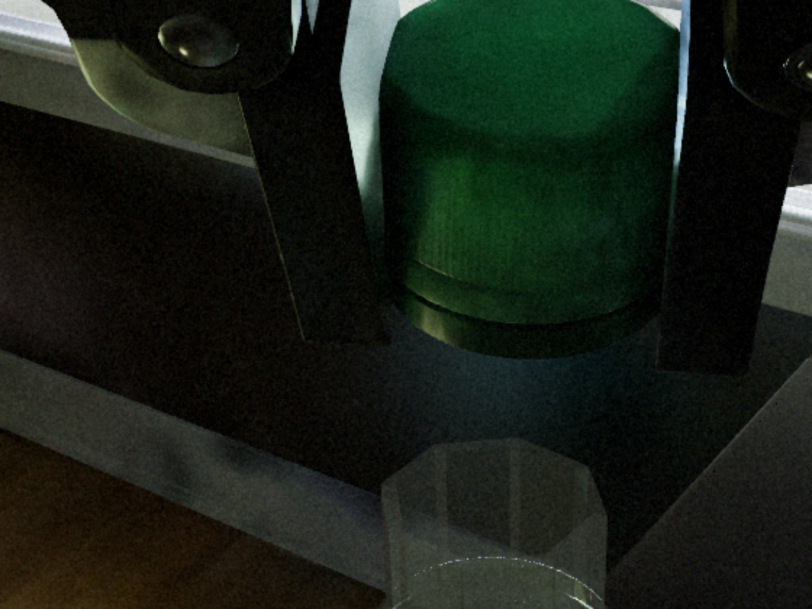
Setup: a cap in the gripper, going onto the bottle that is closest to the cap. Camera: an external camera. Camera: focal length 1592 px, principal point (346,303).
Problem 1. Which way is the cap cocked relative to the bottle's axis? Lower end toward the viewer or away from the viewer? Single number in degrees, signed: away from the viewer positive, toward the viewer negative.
11
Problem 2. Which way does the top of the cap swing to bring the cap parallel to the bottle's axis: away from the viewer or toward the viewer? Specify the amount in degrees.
11° away
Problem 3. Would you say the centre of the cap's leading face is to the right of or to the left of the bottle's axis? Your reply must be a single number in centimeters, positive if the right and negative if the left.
0.3
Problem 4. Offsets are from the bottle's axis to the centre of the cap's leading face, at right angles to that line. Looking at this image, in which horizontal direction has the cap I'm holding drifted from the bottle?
To the right.
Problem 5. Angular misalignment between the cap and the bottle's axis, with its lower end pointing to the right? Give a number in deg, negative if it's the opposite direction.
-1
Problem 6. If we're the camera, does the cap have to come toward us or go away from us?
toward us
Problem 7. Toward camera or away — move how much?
3 mm toward the camera.
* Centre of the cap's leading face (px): (526,262)
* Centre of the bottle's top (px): (491,500)
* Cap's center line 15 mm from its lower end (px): (531,115)
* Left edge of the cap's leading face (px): (379,261)
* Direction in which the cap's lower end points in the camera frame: [0.05, 0.76, 0.64]
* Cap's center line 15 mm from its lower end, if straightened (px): (527,98)
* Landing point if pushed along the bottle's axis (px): (525,481)
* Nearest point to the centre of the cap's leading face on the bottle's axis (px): (489,279)
